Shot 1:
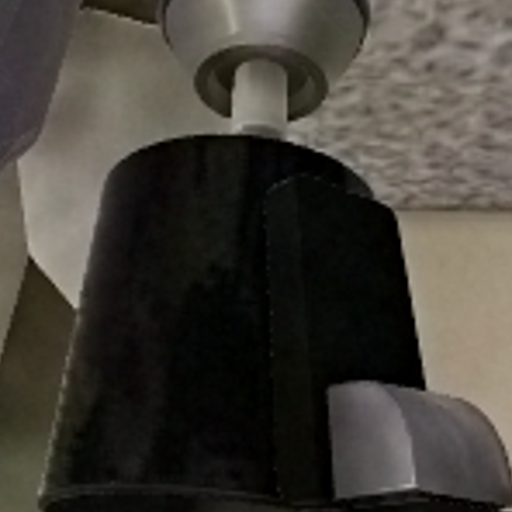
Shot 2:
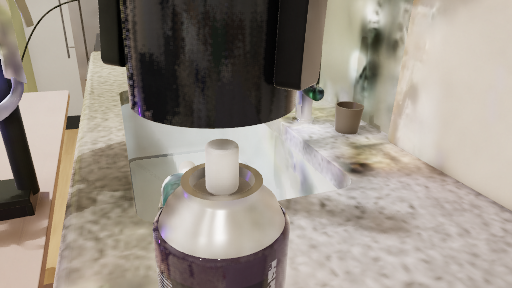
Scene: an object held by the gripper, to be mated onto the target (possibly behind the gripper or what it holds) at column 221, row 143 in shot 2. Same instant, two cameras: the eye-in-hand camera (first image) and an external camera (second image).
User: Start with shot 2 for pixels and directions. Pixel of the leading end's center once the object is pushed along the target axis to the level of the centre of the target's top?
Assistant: (215,148)
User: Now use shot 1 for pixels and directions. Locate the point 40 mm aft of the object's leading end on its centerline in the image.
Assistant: (222,468)
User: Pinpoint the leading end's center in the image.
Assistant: (238,210)
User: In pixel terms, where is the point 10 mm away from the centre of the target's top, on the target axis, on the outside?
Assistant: (256,184)
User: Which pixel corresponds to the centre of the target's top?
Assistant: (258,141)
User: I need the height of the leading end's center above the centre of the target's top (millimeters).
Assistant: 17.1 mm
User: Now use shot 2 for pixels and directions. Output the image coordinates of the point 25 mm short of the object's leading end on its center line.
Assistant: (213,17)
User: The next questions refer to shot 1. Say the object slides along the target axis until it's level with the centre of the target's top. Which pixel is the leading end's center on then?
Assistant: (242,133)
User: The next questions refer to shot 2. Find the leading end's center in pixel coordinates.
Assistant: (214,99)
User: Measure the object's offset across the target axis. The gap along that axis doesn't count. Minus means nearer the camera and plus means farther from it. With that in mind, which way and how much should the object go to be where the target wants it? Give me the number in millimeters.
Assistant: +3.7 mm
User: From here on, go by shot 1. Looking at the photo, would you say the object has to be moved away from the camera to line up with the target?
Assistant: Yes
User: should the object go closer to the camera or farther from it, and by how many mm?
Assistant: farther from the camera, 2.7 mm
